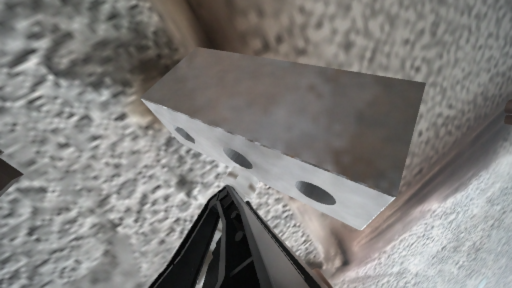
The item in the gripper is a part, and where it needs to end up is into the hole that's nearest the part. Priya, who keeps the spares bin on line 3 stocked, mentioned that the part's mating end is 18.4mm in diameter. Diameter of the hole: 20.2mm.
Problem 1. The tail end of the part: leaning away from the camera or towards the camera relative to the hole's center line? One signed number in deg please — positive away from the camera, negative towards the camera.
1
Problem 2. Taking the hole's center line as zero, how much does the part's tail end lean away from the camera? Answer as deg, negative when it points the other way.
1
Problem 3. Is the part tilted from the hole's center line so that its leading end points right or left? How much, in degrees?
1° left
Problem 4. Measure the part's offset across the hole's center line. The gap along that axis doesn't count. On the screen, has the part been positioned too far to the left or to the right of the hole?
It has been positioned too far to the right.
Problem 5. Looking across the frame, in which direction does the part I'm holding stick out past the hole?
To the right.
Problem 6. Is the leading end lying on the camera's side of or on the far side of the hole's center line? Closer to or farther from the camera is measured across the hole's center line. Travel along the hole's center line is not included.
camera's side
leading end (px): [246, 174]
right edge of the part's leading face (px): [259, 182]
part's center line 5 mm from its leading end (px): [241, 182]
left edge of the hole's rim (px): [222, 148]
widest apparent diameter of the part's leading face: 31 px
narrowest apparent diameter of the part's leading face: 8 px
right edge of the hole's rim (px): [252, 168]
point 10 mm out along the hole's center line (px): [227, 172]
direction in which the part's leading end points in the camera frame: [0.50, -0.77, 0.39]
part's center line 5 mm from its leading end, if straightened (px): [241, 182]
